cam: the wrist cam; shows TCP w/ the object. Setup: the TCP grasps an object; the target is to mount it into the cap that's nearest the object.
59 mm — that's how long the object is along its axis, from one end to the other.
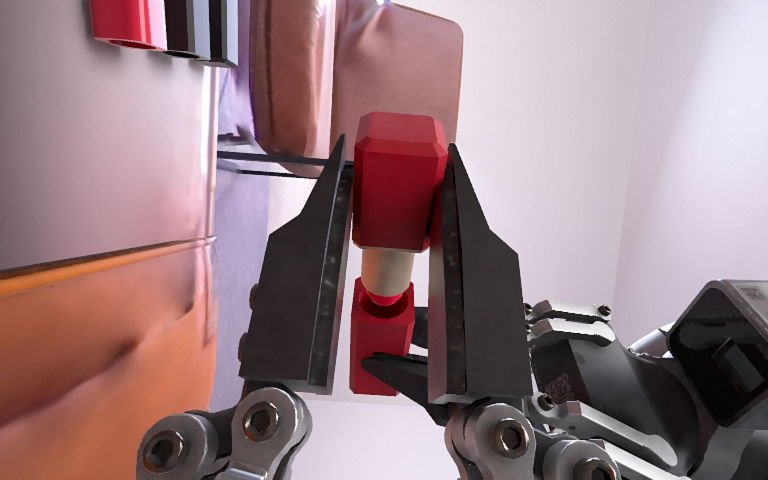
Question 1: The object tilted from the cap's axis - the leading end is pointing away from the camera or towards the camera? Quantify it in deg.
1° towards

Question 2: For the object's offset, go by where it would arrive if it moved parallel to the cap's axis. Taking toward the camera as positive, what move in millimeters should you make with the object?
-1.9 mm

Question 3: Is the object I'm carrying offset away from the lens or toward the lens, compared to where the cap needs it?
It's offset toward the lens.
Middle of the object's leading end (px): (383, 298)
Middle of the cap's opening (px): (383, 299)
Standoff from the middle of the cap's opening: 2.4 mm
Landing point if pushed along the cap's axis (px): (383, 303)
